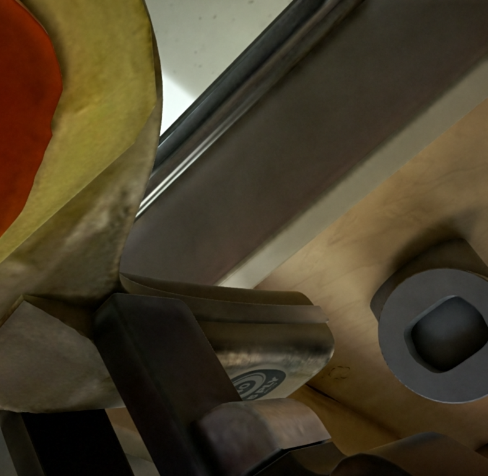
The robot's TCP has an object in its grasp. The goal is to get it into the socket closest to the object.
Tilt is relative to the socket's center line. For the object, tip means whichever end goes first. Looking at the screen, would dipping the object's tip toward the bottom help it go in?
No
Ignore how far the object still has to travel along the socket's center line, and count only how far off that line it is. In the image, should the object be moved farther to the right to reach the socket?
Yes
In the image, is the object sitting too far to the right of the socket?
No
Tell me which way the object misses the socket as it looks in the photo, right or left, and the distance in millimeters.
Left, 11 millimeters
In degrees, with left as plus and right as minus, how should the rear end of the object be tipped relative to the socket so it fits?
-4°
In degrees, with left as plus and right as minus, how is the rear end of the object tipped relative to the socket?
+4°
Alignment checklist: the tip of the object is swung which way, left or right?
right
